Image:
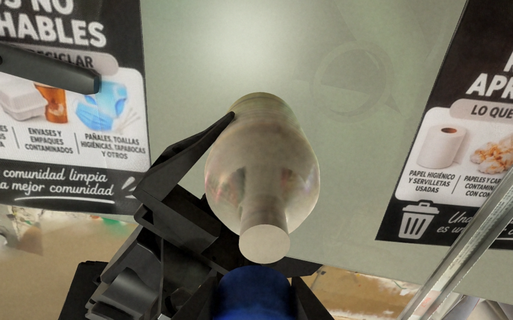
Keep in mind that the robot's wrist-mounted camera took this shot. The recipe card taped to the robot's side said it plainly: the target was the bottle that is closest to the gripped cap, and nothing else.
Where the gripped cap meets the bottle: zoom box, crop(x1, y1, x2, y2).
crop(140, 150, 310, 320)
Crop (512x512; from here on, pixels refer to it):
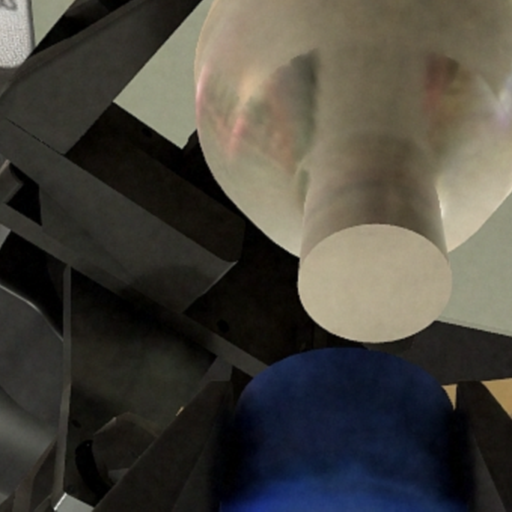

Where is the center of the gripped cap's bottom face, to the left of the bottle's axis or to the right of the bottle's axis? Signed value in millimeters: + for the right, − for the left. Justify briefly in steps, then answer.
Leading end at [344, 424], bottle at [374, 285]
Gap along the axis ≈ 24.6 mm
Pushed straight on, it lands at [346, 286]
Its miss has a component of 28.6 px to the left
Scale that way ≈ 6.39 px/mm
Offset = 28.6 / 6.39 = 4.5 mm
Final answer: -4.5

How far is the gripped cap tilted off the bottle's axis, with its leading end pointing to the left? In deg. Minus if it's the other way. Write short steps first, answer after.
Leading end at [344, 424]
10 mm back along its center line: [344, 502]
If it were straight, that would be at [344, 501]
The difference has a component of 0.0 px to the left
At about 8.61 px/mm, that's 0.0 / 8.61 = 0.0 mm
Its tail end leans asin(0.0 / 10) = 0° that way
Final answer: 0
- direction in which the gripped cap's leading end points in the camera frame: [0.00, -0.45, 0.89]
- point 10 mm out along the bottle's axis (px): [376, 335]
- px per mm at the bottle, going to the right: 6.4
